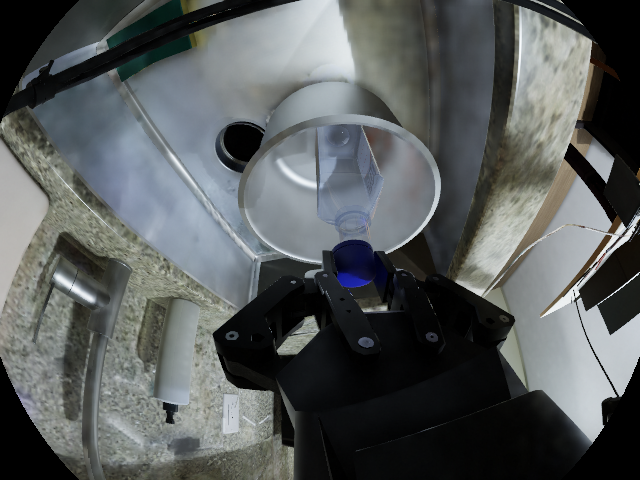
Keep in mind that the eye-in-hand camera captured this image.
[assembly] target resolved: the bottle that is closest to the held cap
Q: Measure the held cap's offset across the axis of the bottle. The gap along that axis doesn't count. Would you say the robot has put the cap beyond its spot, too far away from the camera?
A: No

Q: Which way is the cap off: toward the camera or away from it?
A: Toward the camera, 8.1 mm.

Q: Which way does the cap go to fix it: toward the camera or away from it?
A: Away from the camera, 8.1 mm.

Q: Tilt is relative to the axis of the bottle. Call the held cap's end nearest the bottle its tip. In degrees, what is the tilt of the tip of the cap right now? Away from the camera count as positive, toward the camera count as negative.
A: +4°

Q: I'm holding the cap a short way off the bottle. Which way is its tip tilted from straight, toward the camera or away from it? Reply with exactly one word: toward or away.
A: away

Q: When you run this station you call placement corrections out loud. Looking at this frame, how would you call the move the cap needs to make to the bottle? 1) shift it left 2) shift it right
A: 2

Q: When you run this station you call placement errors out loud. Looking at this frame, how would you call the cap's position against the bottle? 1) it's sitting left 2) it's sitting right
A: 1

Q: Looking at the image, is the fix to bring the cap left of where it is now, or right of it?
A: The fix is to bring it right.
